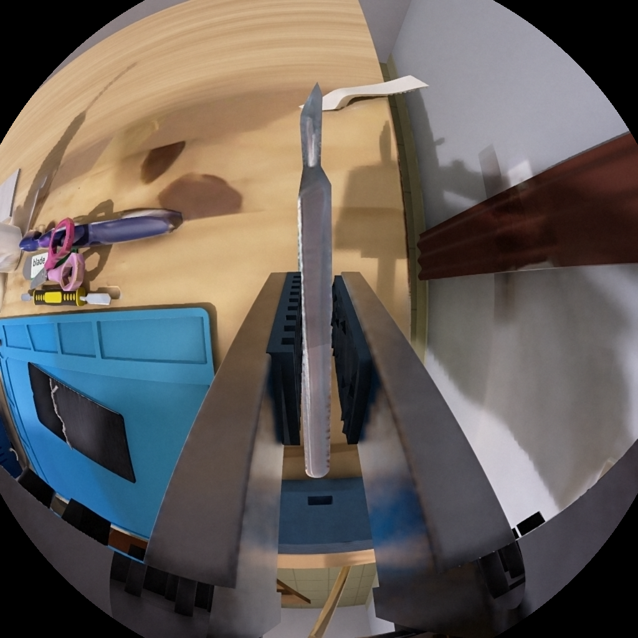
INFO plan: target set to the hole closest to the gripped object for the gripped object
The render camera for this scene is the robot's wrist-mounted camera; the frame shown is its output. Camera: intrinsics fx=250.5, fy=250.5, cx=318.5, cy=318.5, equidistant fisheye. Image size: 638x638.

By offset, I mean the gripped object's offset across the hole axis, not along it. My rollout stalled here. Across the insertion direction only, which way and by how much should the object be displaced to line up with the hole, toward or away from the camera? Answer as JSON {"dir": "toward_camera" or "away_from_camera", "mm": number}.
{"dir": "away_from_camera", "mm": 1.7}
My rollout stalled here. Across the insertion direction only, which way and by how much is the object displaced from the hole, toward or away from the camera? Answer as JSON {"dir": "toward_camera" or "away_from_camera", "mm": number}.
{"dir": "toward_camera", "mm": 1.7}
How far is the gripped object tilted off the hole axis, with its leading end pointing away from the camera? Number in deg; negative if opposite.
-14
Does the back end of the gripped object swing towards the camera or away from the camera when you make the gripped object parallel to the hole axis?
towards
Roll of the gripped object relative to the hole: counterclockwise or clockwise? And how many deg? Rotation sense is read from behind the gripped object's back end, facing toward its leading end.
1° clockwise
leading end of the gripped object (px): (316, 476)
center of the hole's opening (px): (320, 500)
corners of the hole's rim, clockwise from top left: (307, 496), (332, 495), (333, 504), (307, 505)
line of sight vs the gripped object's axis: 42°
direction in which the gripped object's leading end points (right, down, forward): [0.01, 0.98, 0.20]
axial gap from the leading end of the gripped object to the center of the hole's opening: 32.0 mm
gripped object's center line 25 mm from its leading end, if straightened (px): (316, 444)
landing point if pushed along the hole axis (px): (317, 503)
